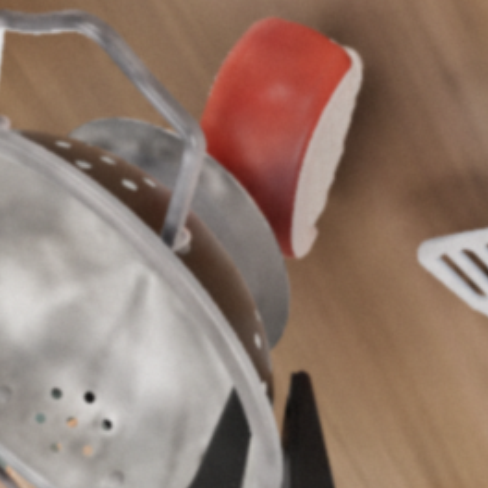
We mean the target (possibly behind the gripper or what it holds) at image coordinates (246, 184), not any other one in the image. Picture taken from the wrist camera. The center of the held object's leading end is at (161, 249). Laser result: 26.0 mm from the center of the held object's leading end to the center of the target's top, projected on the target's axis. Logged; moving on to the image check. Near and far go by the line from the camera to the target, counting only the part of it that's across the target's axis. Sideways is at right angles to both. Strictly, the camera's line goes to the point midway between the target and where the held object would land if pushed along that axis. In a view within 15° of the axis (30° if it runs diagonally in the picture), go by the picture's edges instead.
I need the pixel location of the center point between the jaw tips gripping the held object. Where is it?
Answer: (273, 393)
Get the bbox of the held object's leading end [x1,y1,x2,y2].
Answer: [49, 117, 291, 365]
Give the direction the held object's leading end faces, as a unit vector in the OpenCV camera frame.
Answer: [0.59, -0.55, 0.59]
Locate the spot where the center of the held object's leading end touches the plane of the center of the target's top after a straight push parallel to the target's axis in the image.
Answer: (229, 186)
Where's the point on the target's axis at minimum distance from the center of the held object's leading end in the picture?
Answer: (180, 248)
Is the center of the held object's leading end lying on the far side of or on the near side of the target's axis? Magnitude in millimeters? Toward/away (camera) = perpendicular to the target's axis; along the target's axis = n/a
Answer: far side, 5 mm
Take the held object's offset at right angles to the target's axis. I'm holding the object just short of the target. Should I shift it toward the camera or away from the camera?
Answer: I should shift it toward the camera.
